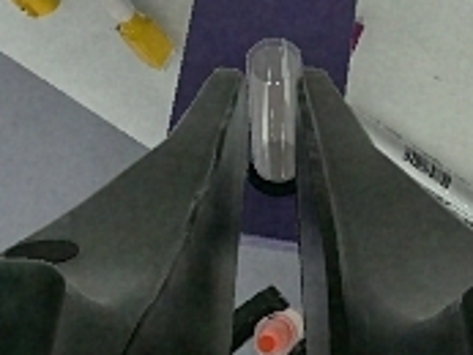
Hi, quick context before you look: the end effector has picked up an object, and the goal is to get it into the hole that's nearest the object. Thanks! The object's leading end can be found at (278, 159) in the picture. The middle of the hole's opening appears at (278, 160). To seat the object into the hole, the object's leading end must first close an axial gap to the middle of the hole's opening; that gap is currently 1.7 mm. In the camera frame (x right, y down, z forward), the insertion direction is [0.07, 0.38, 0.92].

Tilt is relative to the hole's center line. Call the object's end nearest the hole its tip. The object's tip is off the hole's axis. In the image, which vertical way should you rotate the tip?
Up
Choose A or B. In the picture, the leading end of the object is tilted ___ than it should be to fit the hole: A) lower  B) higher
A
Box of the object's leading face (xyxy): [253, 137, 302, 181]
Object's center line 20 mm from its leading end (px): (275, 106)
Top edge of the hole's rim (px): (277, 125)
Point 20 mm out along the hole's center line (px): (276, 137)
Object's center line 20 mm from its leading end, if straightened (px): (276, 135)
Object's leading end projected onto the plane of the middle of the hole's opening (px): (278, 160)
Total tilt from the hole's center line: 16°
